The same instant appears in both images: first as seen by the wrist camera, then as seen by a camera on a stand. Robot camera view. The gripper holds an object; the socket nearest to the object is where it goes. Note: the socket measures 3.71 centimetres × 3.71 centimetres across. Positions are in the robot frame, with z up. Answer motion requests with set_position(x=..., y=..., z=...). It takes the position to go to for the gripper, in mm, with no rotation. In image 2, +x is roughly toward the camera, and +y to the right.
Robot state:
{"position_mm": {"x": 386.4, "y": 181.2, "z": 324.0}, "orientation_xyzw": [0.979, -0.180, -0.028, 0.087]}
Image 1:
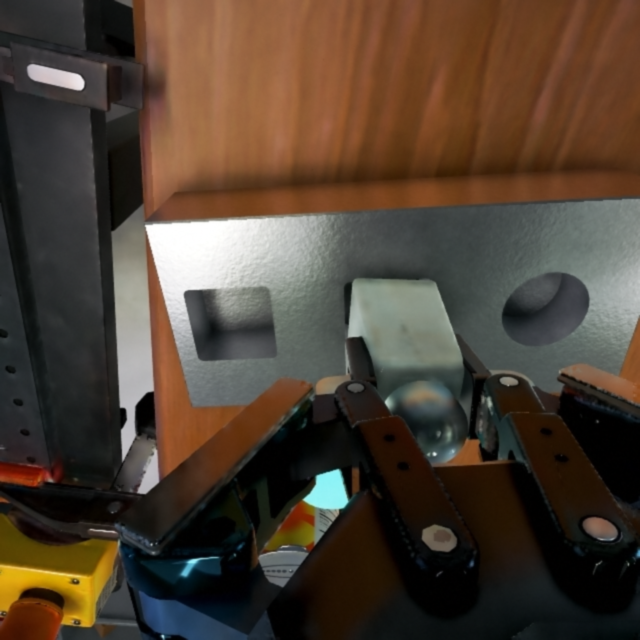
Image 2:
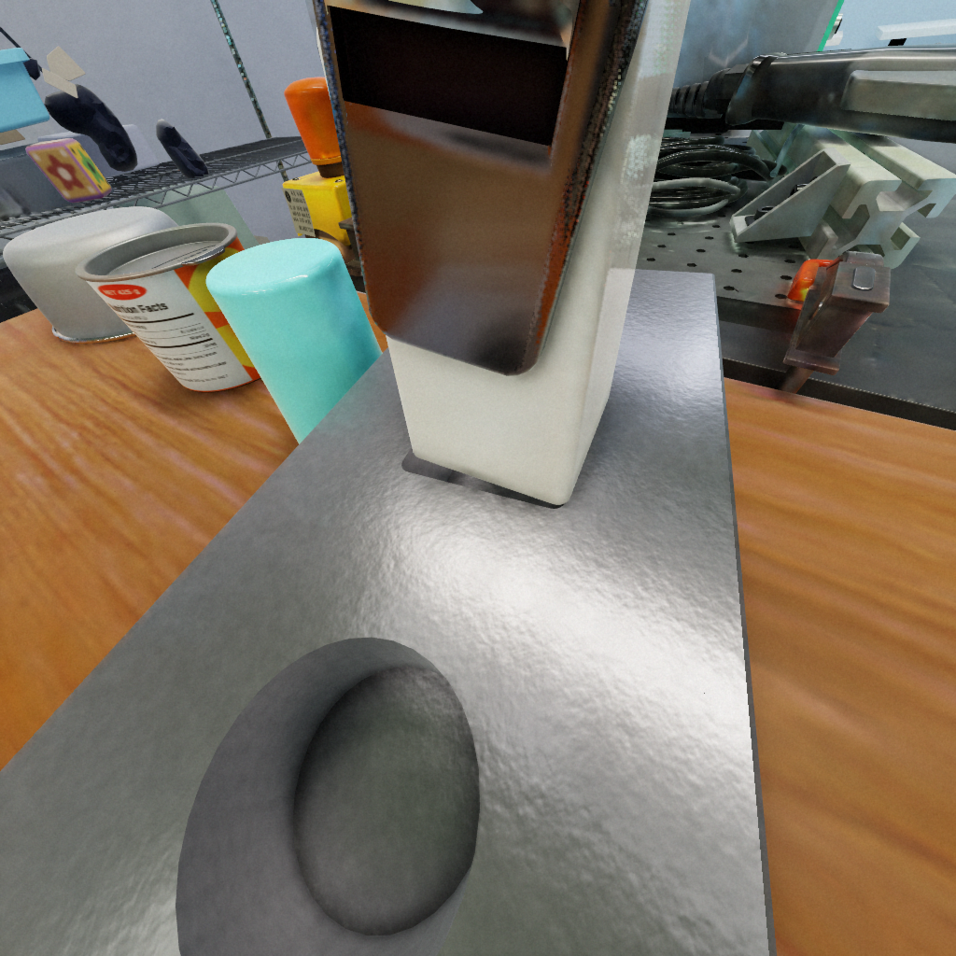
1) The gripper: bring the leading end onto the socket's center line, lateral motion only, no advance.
set_position(x=384.6, y=178.4, z=324.0)
